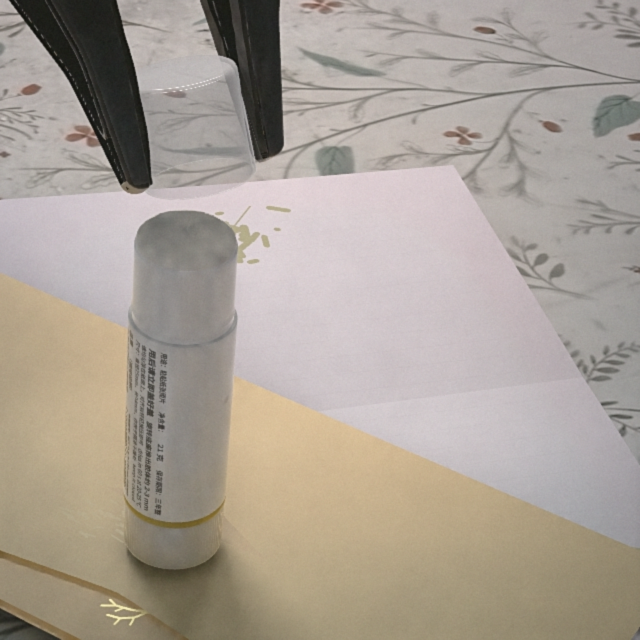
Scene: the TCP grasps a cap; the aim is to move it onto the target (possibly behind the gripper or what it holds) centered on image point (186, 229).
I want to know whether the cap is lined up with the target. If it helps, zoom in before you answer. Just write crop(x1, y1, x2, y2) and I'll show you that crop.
crop(30, 0, 350, 320)
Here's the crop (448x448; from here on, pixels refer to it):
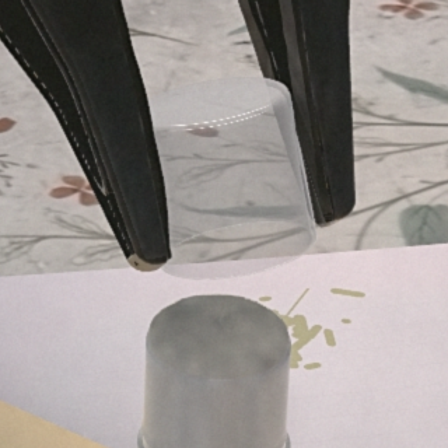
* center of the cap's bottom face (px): (237, 250)
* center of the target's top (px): (219, 320)
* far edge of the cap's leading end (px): (242, 223)
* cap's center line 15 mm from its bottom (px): (221, 162)
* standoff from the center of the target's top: 0.008 m
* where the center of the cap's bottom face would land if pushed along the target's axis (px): (235, 291)

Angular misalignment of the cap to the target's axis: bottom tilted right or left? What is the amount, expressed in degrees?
12.6° right

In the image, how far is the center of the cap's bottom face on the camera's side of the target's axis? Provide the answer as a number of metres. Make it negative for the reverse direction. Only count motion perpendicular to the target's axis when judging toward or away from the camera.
-0.009

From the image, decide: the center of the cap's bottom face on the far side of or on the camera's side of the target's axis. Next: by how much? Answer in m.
0.009 m to the far side

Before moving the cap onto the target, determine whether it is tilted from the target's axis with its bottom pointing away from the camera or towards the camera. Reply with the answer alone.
towards

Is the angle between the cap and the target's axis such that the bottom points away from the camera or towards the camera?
towards

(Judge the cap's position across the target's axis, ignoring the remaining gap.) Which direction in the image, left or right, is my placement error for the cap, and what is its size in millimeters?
Right, 2 mm
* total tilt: 17.8°
